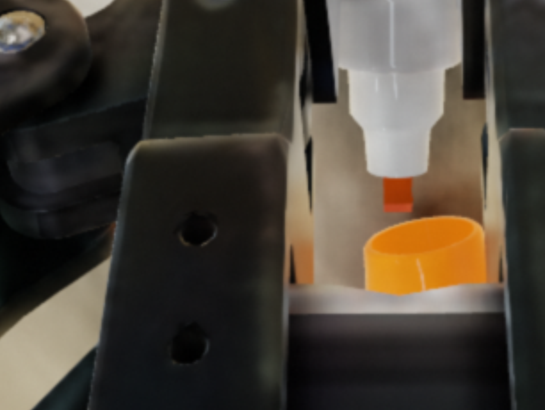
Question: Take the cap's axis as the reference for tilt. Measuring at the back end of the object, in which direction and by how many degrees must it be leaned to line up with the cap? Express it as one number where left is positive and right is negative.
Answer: +9.2°
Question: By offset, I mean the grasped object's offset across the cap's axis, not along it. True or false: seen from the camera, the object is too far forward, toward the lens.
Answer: True
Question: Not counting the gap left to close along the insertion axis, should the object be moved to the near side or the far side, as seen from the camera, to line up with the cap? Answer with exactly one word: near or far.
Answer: far
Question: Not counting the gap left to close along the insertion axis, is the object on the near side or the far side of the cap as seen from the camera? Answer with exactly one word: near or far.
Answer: near
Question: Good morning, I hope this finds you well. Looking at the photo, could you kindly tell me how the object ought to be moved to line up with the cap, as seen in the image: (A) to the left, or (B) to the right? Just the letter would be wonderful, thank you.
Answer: B
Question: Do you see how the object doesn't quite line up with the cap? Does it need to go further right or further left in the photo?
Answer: It needs to go further right.
